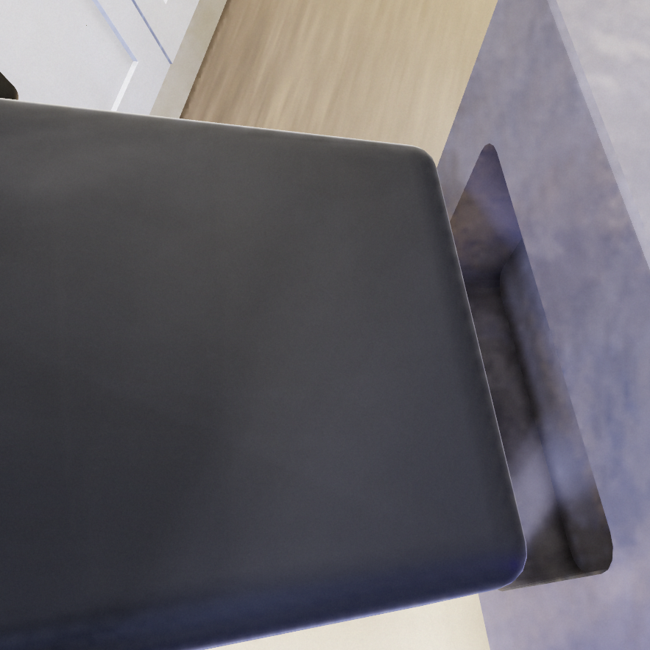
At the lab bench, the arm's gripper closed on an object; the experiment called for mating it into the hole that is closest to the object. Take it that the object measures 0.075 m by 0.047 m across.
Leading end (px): (437, 384)
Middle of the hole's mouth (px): (491, 379)
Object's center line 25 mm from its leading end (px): (301, 391)
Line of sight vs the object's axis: 69 degrees
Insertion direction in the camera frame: [0.94, -0.08, 0.32]
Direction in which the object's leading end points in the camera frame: [0.93, -0.05, 0.37]
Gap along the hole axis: 0.0112 m
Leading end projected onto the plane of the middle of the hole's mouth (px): (491, 380)
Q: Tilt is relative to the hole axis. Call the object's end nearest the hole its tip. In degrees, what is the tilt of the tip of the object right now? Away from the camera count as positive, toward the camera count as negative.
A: +3°
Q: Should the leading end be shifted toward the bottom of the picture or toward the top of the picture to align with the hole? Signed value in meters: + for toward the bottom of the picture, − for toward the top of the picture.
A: -0.0001
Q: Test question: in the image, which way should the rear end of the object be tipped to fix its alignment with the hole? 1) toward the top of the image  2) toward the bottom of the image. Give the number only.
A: 2
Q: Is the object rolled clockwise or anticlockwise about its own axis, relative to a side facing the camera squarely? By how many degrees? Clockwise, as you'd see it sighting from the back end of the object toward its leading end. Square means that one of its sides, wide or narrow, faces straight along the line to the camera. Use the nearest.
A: 23 degrees anticlockwise
